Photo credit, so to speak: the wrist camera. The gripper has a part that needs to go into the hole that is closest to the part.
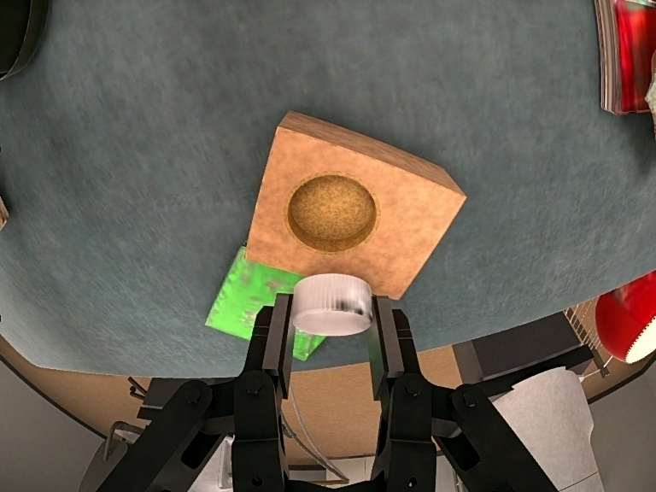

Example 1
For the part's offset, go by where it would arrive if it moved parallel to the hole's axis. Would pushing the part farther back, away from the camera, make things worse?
Yes
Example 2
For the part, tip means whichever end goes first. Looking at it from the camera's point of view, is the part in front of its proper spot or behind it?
behind
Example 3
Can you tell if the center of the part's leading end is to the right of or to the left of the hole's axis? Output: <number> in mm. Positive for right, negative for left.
0.3
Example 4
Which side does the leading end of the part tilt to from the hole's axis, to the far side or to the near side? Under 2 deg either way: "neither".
near side
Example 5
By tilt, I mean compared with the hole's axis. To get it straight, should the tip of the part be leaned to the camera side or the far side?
Lean it 20° to the far side.
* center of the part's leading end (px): (332, 289)
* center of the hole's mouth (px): (331, 216)
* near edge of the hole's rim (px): (331, 174)
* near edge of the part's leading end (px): (332, 270)
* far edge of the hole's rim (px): (331, 252)
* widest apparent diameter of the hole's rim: 89 px
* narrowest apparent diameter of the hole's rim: 76 px
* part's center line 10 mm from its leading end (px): (332, 311)
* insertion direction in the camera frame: [0.01, -0.59, 0.81]
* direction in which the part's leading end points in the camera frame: [0.02, -0.83, 0.55]
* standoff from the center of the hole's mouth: 19.2 mm
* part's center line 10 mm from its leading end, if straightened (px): (332, 306)
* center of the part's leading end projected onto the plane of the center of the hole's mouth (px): (332, 260)
